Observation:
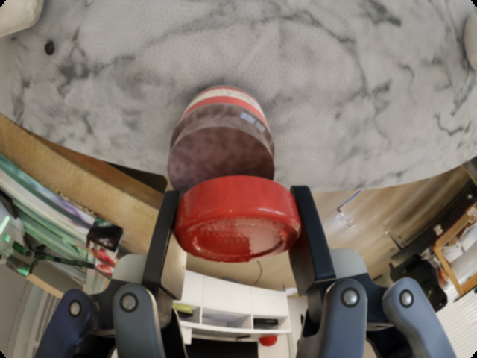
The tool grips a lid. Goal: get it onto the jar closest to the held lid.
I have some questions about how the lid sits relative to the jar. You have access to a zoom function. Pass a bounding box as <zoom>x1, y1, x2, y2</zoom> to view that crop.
<zoom>140, 60, 350, 270</zoom>
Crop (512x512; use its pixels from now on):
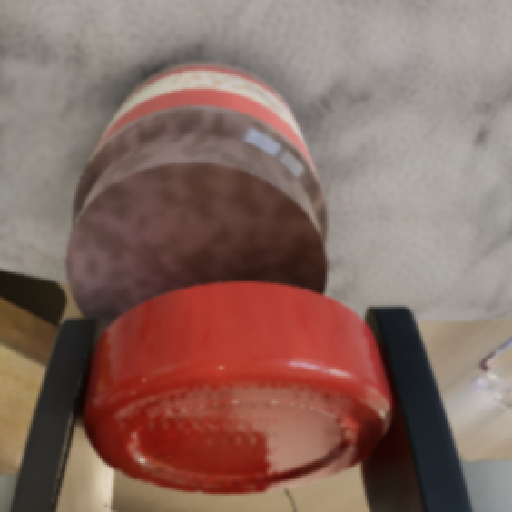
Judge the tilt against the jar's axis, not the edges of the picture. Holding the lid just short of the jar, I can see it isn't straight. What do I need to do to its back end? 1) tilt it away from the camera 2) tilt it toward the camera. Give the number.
2
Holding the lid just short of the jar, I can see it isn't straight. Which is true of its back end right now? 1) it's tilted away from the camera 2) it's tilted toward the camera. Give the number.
1
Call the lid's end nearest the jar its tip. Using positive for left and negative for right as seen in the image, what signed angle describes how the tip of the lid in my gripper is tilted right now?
2°
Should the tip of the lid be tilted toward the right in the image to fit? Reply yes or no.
yes
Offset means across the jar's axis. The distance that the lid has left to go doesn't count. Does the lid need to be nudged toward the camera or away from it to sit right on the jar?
Toward it
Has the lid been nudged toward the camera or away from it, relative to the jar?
Away from it
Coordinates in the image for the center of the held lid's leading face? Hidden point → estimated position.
(235, 375)
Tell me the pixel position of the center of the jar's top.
(195, 284)
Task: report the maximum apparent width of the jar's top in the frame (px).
262 px
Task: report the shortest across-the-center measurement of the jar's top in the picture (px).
209 px
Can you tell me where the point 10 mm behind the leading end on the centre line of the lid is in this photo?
(238, 434)
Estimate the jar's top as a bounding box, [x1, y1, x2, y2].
[65, 163, 328, 372]
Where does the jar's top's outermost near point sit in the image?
(194, 160)
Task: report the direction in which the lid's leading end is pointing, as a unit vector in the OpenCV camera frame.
[-0.04, -0.76, 0.65]
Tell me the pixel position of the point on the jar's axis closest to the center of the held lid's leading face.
(192, 319)
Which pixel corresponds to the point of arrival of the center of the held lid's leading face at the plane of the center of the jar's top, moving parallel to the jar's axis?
(235, 340)
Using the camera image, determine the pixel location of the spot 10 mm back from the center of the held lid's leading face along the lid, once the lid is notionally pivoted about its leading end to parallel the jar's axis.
(237, 428)
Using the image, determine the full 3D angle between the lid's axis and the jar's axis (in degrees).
10°
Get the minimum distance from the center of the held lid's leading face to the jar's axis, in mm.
13.2 mm
